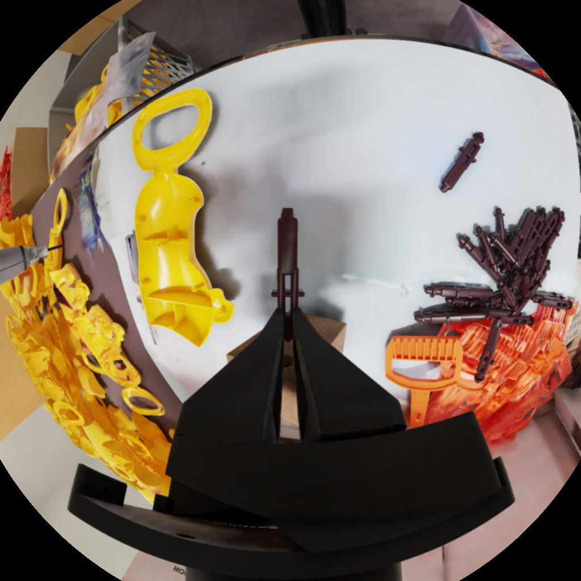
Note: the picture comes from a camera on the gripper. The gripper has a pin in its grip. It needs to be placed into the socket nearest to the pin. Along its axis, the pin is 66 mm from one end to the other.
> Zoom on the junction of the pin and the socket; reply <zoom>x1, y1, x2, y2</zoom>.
<zoom>230, 240, 370, 380</zoom>
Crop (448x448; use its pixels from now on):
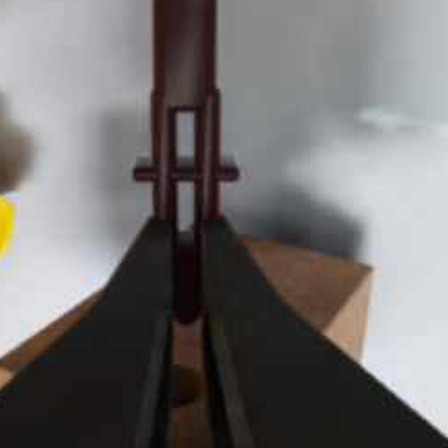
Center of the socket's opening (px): (169, 385)
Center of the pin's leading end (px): (186, 322)
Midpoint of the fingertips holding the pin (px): (186, 242)
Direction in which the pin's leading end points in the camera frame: [0.00, 0.94, 0.35]
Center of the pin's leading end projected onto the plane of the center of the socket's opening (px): (186, 395)
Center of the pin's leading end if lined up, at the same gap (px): (169, 313)
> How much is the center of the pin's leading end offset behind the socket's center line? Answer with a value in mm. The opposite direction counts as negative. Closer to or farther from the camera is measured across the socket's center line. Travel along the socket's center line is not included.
-2.8
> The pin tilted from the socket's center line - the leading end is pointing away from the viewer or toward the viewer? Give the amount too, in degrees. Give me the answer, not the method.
0 degrees
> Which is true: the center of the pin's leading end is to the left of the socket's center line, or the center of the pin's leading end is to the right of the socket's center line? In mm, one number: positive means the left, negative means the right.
-2.9
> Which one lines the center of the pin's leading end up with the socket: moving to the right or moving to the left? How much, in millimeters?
2.9 mm left
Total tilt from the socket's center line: 1 degree
